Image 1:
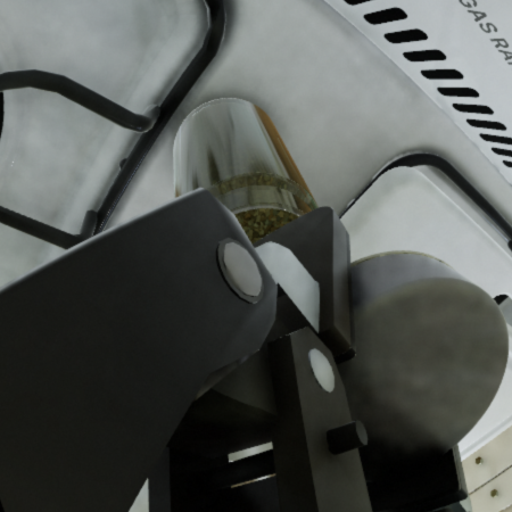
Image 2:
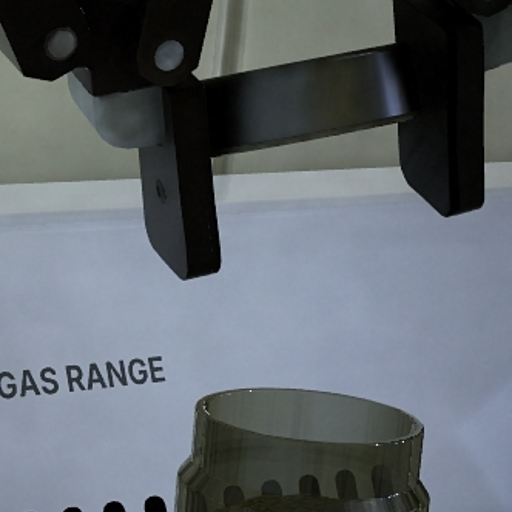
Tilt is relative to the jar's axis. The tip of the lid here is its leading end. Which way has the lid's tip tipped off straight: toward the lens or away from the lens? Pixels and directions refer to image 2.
Toward the lens, by 6°.

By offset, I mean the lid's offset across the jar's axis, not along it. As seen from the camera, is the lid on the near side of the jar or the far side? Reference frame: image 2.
far

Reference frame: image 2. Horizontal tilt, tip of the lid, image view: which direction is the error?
Right

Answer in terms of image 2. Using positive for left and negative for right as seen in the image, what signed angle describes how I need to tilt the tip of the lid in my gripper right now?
16°

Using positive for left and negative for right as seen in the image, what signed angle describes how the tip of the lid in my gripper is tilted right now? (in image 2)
-16°

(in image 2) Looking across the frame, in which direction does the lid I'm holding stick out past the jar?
To the left.

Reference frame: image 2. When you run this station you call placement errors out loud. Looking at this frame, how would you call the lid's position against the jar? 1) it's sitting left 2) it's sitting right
1
